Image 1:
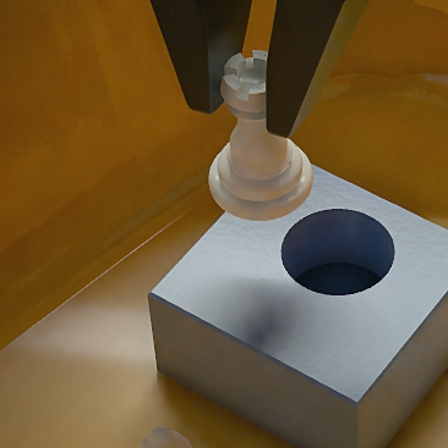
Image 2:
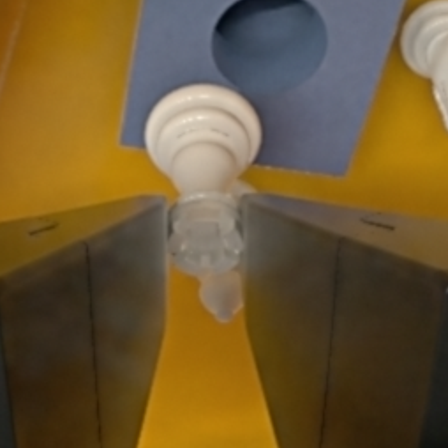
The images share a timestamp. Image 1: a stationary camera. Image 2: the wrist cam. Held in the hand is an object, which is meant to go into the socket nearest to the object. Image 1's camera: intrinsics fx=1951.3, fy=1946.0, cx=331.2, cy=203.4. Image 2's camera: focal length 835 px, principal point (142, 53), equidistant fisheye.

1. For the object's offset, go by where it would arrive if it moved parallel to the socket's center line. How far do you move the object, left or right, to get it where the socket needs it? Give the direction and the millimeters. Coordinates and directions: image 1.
13 mm right
